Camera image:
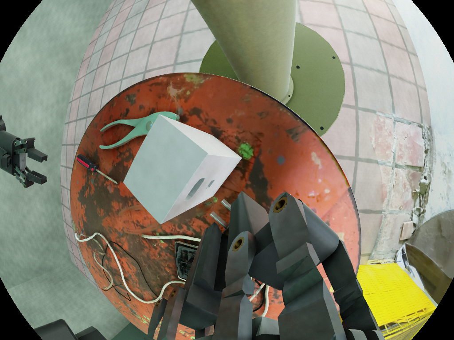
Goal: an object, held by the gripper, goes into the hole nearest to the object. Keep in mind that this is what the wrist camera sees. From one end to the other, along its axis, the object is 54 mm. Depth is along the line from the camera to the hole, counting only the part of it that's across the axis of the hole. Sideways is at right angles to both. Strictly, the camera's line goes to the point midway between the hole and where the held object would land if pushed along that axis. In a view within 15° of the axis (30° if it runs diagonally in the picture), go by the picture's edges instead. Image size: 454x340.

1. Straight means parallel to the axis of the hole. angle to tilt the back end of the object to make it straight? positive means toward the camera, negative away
+4°
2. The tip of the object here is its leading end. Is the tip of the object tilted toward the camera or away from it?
toward
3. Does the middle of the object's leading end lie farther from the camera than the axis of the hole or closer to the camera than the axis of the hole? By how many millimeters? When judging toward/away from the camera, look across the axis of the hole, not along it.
Unclear from this view: probably between 11.0 mm closer and 2.0 mm farther. A closer look or another angle would help.
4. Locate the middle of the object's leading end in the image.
(216, 206)
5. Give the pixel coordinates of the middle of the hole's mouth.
(194, 189)
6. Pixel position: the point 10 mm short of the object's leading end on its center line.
(226, 215)
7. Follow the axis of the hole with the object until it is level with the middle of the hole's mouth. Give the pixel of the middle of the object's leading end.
(195, 188)
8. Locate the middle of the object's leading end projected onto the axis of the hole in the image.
(215, 208)
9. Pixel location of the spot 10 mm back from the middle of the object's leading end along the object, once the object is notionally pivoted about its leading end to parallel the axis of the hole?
(227, 215)
